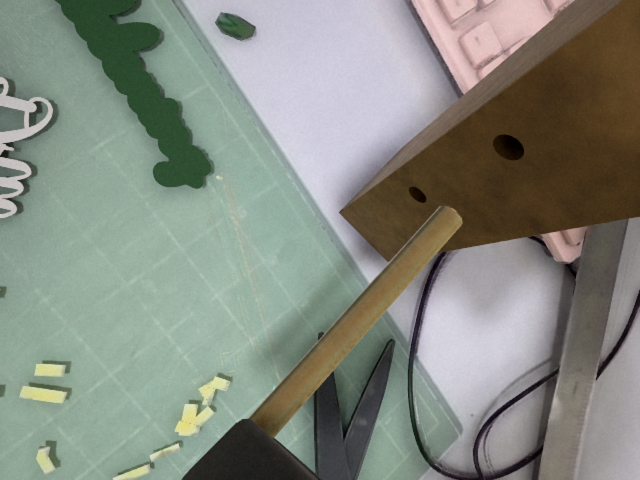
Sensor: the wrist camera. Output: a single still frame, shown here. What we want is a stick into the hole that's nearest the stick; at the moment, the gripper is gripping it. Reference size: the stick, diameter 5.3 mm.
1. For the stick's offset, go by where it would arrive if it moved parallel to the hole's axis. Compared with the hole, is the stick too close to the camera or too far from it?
Too close
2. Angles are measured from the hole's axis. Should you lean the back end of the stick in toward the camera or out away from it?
toward
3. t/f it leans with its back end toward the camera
false
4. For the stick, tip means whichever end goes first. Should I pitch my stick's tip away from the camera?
Yes.
